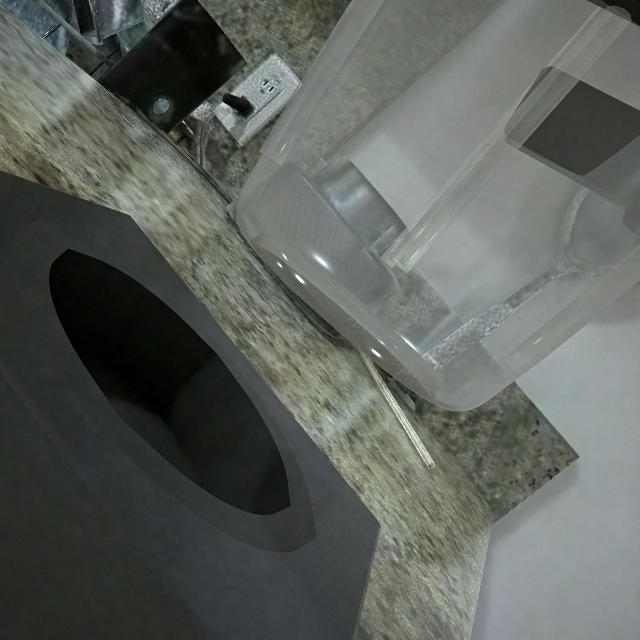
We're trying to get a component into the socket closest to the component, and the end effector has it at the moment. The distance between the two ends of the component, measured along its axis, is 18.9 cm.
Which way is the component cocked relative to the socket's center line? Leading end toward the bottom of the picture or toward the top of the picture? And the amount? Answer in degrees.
Down, 8°
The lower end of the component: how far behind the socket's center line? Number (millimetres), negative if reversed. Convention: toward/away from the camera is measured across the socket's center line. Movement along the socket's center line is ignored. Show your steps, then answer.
Leading end at (341, 319), socket at (180, 377)
Gap along the axis ≈ 37.9 mm
Pushed straight in, it lands at (212, 427)
Its miss has a component of 7.7 px toward the viewer
Scale that way ≈ 1.43 px/mm
Offset = 7.7 / 1.43 = 5.4 mm
Final answer: -5.4
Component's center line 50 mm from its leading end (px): (497, 141)
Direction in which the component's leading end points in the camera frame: [-0.65, 0.75, 0.10]
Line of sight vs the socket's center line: 72°
